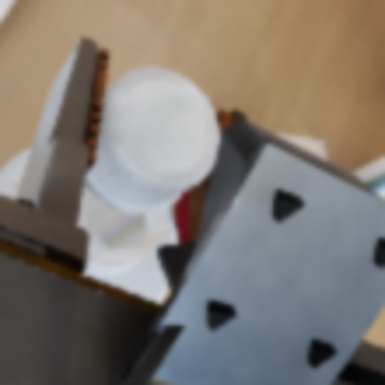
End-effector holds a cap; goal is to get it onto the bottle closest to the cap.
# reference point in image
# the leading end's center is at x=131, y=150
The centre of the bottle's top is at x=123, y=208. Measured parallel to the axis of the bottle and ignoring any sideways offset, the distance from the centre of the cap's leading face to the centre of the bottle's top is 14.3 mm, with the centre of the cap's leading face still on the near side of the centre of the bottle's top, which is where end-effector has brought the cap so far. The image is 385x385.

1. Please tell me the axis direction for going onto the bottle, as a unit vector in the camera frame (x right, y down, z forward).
[-0.31, 0.29, 0.91]
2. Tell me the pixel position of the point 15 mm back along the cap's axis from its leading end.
x=161, y=128
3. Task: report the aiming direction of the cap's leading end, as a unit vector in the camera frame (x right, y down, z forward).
[-0.41, 0.29, 0.86]
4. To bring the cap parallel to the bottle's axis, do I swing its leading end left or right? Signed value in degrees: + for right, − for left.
+6.0
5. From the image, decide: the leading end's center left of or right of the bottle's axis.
left
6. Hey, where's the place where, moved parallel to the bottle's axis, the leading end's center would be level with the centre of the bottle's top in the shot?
x=111, y=168
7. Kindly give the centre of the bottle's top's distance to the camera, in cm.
19.8 cm
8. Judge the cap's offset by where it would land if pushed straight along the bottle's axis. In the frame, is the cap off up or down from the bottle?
up
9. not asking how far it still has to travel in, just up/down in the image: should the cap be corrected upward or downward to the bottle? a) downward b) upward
a
